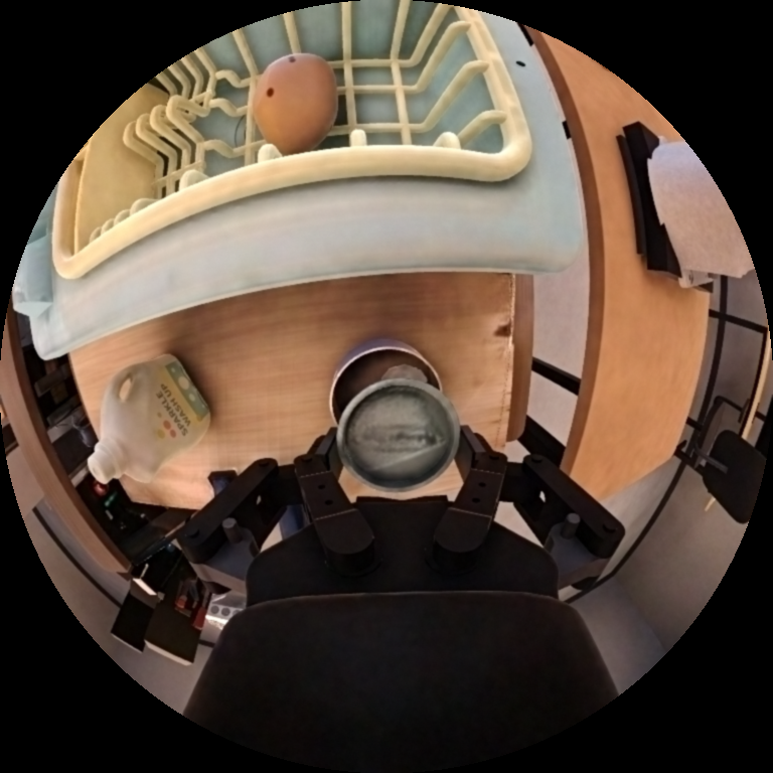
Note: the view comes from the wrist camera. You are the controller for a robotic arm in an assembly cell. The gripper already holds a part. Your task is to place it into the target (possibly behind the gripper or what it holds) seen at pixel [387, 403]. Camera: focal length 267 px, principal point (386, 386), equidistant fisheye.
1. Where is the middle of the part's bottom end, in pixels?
(398, 434)
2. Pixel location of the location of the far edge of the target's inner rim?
(400, 447)
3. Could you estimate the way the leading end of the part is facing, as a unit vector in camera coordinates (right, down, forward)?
[-0.08, -0.22, 0.97]
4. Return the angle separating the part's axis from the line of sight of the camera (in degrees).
24 degrees
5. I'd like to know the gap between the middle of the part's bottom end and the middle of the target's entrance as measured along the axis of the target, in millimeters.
6.3 mm
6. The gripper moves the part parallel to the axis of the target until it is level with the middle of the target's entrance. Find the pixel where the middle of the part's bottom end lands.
(396, 429)
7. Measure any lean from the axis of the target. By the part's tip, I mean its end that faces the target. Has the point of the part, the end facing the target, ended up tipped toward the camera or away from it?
Away from it
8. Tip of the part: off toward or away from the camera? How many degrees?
Away, 8°
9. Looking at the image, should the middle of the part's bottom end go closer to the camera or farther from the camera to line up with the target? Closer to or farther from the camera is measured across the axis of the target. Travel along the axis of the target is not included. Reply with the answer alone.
closer
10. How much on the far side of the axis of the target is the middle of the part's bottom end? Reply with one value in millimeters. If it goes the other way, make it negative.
17.0
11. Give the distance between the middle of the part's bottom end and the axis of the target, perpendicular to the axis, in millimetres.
17.1 mm
